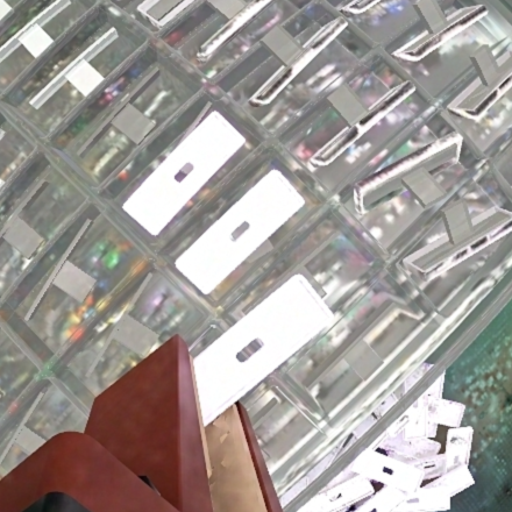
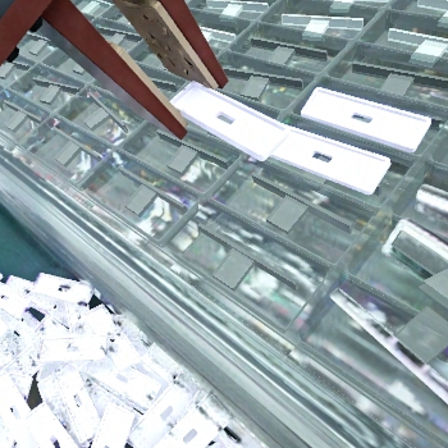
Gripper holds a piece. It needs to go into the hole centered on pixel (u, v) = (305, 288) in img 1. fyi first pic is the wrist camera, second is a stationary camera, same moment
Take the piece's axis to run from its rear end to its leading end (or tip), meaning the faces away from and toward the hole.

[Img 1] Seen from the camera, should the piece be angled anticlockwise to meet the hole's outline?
Yes
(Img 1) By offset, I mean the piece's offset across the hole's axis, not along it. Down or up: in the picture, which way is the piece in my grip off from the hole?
down
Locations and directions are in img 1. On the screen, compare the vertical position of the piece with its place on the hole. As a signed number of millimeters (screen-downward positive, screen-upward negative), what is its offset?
+13.2 mm
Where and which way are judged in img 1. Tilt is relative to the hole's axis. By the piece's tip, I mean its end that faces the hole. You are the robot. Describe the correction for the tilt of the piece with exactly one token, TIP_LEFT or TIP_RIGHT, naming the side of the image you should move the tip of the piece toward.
TIP_RIGHT
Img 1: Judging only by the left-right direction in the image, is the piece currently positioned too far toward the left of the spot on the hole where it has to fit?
Yes
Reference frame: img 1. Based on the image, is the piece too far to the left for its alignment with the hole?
Yes
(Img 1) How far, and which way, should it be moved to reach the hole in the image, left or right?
14.9 mm right
